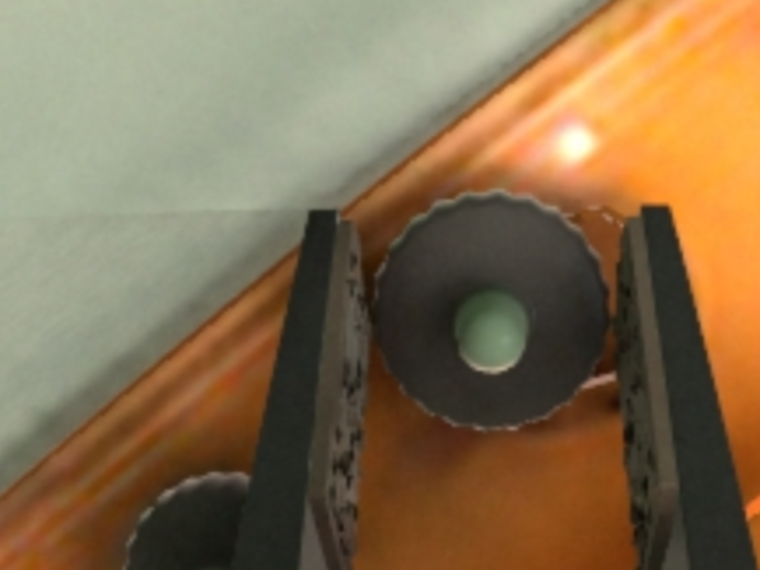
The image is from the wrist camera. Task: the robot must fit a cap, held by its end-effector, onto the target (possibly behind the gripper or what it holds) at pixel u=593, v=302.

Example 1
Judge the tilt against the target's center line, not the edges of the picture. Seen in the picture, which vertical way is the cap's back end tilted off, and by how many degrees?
Down, 7°

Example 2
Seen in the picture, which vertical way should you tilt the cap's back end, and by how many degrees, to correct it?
Up, 7°

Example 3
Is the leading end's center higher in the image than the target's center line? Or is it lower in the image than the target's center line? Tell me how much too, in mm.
Higher, 0.1 mm

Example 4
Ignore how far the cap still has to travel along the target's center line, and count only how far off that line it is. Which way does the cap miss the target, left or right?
left

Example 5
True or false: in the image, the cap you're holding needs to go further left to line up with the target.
False
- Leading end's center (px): [491, 304]
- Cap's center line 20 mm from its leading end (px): [491, 335]
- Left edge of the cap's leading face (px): [374, 304]
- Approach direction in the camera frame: [-0.04, -0.07, 1.00]
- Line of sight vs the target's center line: 8°
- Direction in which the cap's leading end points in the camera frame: [-0.02, -0.19, 0.98]
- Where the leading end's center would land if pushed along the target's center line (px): [491, 302]
